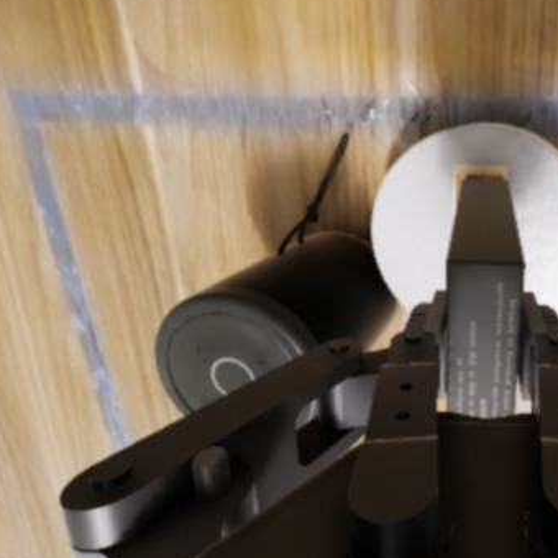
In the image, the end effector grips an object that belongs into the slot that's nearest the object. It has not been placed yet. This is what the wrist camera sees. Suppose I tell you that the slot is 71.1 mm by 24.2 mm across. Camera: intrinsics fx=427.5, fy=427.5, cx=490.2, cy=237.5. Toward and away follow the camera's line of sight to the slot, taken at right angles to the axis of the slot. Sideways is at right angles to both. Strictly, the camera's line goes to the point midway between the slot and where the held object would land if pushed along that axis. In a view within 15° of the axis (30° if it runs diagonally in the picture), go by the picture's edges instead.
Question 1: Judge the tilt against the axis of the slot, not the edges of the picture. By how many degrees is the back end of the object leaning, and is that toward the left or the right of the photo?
11°, toward the right.

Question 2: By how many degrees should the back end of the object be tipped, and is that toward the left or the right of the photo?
11°, toward the left.

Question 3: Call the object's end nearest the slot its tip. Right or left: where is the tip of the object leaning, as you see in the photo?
left

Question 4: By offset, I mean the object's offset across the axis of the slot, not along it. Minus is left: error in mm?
2.6 mm

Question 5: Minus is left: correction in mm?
-2.6 mm

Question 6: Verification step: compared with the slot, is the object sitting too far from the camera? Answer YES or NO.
NO

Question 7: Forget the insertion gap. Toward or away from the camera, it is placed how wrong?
Too much toward the camera
